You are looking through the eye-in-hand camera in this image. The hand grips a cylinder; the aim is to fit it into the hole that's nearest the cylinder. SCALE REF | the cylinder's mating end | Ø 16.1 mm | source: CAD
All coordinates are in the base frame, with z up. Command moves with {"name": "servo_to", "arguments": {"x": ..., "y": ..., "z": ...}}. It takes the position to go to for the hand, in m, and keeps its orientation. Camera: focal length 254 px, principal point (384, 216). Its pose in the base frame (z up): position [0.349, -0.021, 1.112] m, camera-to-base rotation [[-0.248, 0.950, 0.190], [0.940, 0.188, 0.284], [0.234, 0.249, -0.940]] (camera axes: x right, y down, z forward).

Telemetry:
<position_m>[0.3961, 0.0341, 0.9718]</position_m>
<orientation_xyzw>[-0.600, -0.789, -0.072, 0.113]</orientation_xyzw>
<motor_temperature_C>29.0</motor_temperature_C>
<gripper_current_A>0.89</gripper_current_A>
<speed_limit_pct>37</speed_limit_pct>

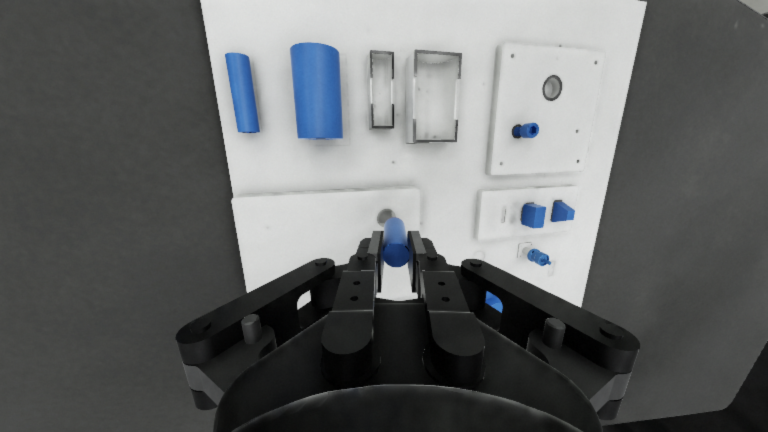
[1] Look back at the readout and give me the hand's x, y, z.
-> [0.3961, 0.0341, 0.9718]
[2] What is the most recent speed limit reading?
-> 37%
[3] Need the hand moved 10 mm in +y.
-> {"name": "servo_to", "arguments": {"x": 0.3961, "y": 0.0441, "z": 0.9718}}
